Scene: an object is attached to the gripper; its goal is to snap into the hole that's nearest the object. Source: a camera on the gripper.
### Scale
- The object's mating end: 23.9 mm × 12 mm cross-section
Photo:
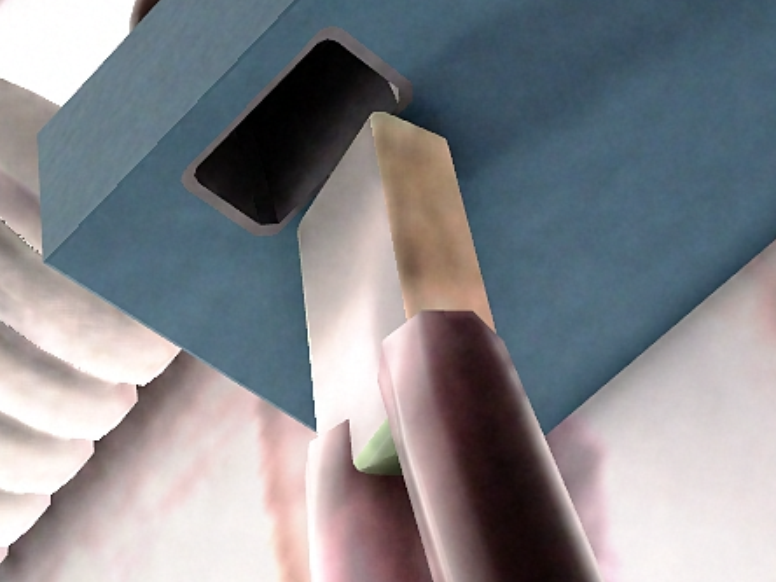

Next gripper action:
Swing the object's rear end 3 degrees right and 3 degrees away from the camera, pivoting on its leading end. Twist it 15 degrees clockwise, as seen from its rear end. Shift the object 6.7 mm left and 9.1 mm toward the camera. Then slide it straight in.
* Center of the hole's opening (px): [297, 136]
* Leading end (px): [368, 184]
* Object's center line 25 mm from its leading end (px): [396, 292]
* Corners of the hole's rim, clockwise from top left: [326, 33], [408, 96], [270, 232], [188, 175]
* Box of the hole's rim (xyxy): [188, 33, 408, 232]
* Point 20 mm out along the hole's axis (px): [325, 221]
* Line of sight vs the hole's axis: 33 degrees
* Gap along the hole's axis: 2.7 mm
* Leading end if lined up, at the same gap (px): [301, 146]
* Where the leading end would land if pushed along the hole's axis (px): [363, 173]
